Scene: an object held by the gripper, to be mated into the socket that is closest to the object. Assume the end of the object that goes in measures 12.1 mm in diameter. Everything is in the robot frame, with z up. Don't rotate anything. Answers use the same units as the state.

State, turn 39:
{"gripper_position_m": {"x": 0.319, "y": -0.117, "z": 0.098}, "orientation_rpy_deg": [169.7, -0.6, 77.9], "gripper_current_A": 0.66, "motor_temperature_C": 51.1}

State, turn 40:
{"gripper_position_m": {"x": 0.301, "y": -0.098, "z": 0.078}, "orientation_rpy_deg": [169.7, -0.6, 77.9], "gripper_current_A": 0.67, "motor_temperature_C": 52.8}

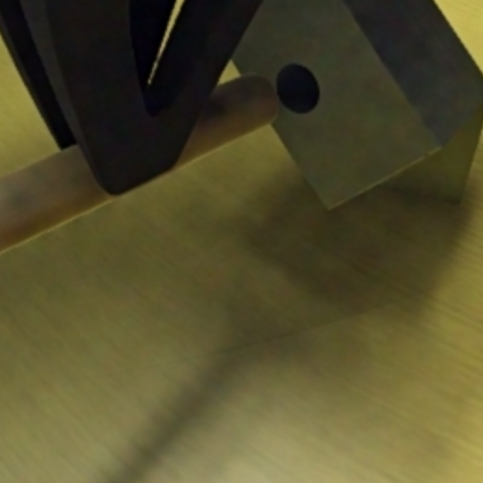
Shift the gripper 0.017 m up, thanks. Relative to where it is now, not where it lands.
{"x": 0.000, "y": 0.000, "z": 0.017}

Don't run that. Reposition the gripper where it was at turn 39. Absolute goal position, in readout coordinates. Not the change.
{"x": 0.319, "y": -0.117, "z": 0.098}
